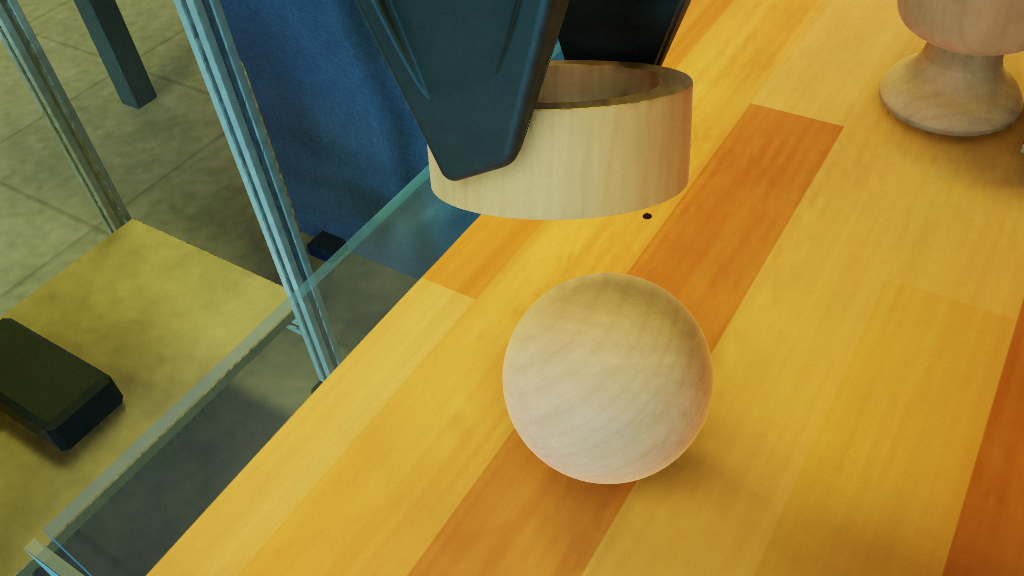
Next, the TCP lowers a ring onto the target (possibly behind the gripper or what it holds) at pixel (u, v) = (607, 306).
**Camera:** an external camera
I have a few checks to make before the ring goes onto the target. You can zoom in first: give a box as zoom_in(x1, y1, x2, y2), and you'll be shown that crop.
zoom_in(380, 0, 770, 390)
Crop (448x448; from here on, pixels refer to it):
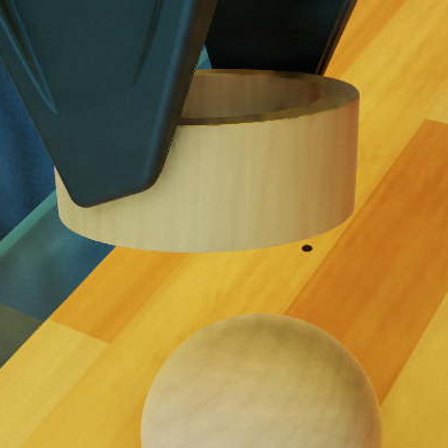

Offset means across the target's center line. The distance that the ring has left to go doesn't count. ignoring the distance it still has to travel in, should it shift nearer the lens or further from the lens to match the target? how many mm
nearer the lens, 4.1 mm

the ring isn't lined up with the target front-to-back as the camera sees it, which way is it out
back, away from the camera

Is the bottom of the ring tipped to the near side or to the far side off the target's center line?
Near side

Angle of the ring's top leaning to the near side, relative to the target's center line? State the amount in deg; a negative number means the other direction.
-22

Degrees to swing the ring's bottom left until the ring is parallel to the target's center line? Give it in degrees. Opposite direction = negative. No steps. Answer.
-1
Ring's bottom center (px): (205, 204)
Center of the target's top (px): (261, 351)
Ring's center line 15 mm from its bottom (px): (203, 96)
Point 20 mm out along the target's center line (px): (261, 254)
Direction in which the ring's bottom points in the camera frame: [0.04, 0.91, 0.40]
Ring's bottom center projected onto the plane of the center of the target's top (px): (211, 333)
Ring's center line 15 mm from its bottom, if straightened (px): (200, 112)
